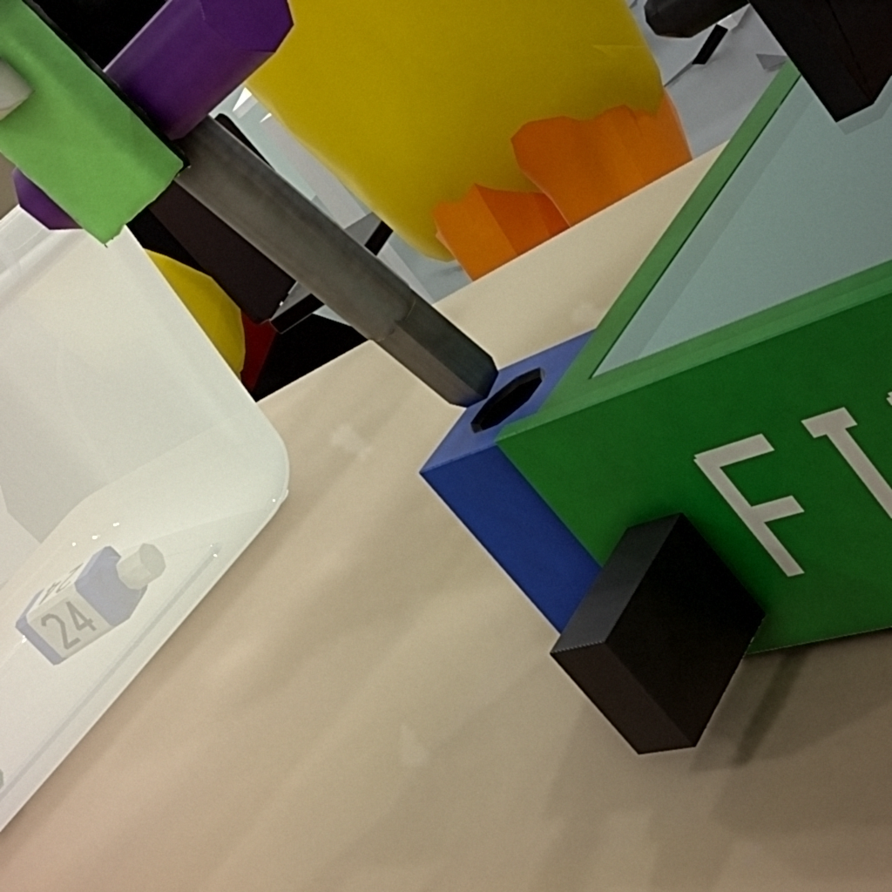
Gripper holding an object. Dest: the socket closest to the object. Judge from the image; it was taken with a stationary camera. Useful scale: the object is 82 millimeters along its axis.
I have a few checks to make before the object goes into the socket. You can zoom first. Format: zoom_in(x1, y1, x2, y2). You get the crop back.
zoom_in(290, 210, 570, 490)
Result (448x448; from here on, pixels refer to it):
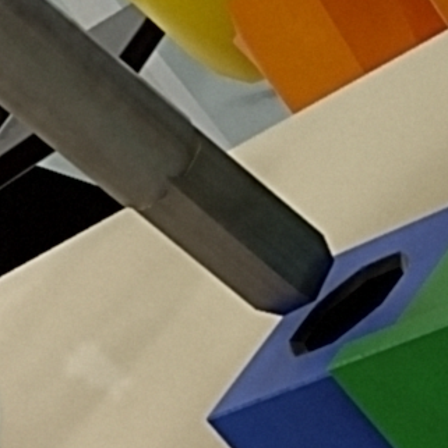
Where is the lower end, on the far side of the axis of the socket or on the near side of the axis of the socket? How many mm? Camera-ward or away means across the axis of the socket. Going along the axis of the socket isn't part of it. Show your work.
Lower end at [309, 289], socket at [348, 303]
Gap along the axis ≈ 2.5 mm
Pushed straight in, it lands at [324, 306]
Its miss has a component of 13.6 px to the far side
Scale that way ≈ 2.62 px/mm
Offset = 13.6 / 2.62 = 5.2 mm
Answer: 5.2 mm to the far side
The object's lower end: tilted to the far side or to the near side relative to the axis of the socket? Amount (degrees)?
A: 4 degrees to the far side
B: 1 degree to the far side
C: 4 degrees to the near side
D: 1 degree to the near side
A
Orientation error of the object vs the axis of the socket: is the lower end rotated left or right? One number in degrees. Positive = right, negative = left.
9
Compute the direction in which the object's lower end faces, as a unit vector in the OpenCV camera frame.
[0.73, 0.59, 0.34]
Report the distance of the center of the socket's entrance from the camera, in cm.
27.9 cm
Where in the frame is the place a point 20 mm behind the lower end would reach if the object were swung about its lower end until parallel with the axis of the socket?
[191, 149]
